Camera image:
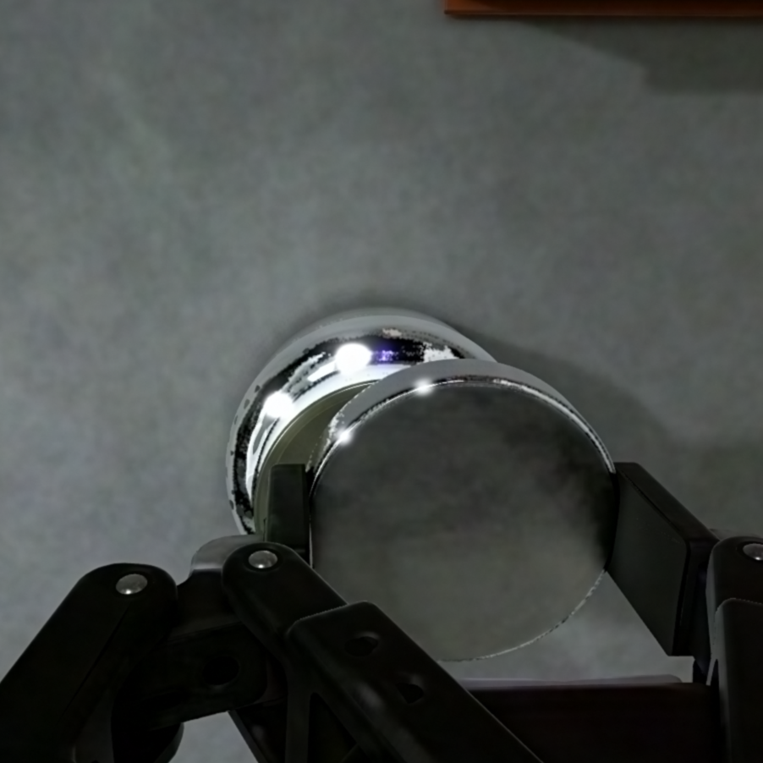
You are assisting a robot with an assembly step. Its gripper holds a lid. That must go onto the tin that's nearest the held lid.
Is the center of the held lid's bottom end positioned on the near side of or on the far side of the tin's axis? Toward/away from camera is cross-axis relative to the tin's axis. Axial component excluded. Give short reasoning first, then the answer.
Leading end at (451, 502), tin at (391, 514)
Gap along the axis ≈ 6.0 mm
Pushed straight on, it lands at (447, 492)
Its miss has a component of 4.7 px to the near side
Scale that way ≈ 4.29 px/mm
Offset = 4.7 / 4.29 = 1.1 mm
So: near side
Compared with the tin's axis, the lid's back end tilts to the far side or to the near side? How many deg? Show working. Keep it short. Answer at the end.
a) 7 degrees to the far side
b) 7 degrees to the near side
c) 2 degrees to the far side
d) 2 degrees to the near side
If it were straight, the lid would be seen about 22° from end-on
It's seen about 29° from end-on
Its back end leans 29 - 22 = 7° to the far side, so its leading end points to the near side
So: a
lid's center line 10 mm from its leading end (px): (460, 525)
